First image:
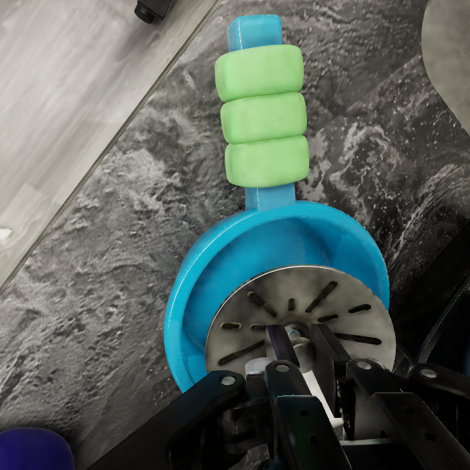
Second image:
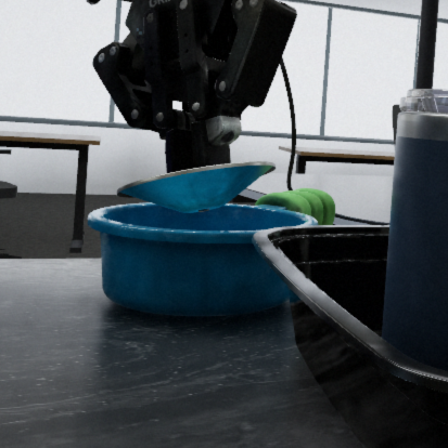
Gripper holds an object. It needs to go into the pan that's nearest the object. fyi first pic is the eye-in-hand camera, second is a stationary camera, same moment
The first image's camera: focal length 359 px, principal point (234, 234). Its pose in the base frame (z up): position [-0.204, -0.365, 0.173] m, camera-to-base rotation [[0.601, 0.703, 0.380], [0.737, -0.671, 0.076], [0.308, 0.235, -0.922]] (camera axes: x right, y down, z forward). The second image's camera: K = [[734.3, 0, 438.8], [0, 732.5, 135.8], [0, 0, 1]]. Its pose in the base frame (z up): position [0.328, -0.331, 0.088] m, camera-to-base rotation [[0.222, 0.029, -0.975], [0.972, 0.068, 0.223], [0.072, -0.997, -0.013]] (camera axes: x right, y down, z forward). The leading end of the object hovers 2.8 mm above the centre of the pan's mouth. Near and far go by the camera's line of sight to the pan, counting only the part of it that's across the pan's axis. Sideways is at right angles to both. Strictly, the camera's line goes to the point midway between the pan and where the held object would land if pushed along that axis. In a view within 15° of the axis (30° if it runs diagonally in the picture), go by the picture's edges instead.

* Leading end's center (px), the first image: (293, 334)
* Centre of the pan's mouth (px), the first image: (289, 323)
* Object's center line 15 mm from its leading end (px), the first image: (298, 351)
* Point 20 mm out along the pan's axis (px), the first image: (309, 344)
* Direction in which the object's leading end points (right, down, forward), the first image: [-0.01, -0.25, 0.97]
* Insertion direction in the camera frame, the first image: [-0.31, -0.23, 0.92]
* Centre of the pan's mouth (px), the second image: (208, 215)
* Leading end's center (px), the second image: (204, 211)
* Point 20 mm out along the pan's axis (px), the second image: (210, 179)
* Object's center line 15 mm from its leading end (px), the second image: (199, 184)
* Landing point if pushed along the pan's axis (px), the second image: (203, 216)
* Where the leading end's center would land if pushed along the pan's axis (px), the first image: (290, 331)
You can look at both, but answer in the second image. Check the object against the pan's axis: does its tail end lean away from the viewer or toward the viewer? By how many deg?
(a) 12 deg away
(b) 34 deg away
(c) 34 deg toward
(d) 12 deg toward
a
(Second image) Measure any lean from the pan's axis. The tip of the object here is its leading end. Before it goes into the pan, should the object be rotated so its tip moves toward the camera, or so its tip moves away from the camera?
It should be rotated so its tip moves away from the camera.
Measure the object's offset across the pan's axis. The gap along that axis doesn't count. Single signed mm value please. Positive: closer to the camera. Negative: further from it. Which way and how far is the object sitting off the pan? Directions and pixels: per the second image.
3.6
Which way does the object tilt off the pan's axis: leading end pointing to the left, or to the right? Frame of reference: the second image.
Right
